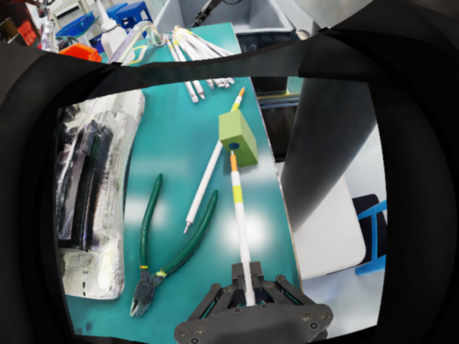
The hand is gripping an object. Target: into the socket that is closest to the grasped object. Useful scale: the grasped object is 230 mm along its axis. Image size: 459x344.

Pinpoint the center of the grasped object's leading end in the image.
(232, 151)
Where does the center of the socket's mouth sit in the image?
(234, 146)
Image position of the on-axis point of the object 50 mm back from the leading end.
(237, 196)
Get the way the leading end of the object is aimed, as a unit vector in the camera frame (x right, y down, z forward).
[-0.10, -0.87, 0.48]
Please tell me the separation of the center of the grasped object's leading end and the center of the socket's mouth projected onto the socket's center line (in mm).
2.5 mm
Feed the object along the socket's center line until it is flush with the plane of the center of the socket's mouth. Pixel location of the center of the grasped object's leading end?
(232, 149)
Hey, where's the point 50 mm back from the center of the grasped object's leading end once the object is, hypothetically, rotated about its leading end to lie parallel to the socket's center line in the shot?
(234, 196)
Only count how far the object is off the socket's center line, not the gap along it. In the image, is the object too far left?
Yes
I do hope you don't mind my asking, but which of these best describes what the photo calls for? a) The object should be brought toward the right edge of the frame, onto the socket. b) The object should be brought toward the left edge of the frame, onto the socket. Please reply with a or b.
a
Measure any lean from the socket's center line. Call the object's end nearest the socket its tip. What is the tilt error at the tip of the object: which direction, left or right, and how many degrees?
Left, 4°
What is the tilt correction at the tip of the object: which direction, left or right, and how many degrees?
Right, 4°
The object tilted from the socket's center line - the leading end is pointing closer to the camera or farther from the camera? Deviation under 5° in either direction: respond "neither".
neither
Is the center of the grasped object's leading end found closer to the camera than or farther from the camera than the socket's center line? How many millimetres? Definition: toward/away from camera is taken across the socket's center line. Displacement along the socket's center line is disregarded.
farther, 5.1 mm
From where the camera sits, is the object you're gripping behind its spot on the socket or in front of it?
Behind
